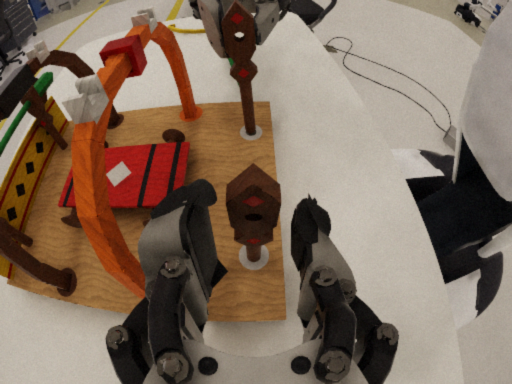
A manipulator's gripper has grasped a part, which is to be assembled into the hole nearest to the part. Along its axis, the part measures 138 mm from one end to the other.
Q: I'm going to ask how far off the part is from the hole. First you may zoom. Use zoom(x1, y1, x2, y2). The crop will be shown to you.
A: zoom(220, 80, 320, 180)
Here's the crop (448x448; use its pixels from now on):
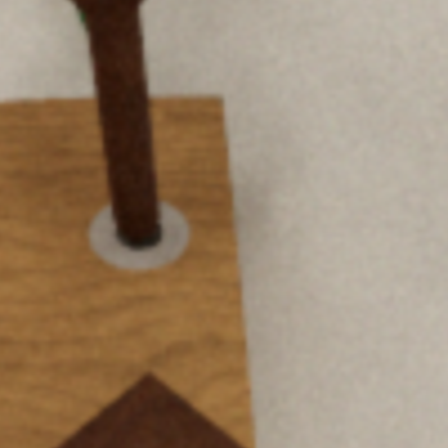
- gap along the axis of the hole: 0.002 m
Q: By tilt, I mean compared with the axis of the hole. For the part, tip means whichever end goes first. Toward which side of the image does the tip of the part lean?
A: Right
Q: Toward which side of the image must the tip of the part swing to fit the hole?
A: Left
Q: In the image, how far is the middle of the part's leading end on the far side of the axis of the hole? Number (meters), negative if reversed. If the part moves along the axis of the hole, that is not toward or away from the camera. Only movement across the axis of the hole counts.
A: 0.000
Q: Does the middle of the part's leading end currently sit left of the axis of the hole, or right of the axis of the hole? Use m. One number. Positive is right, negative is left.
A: 0.000
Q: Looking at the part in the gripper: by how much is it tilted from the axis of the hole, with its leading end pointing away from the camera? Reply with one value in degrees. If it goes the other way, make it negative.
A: -1.9
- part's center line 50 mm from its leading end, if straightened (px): (135, 59)
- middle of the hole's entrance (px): (139, 232)
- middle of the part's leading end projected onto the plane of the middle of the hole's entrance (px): (138, 233)
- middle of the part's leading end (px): (137, 228)
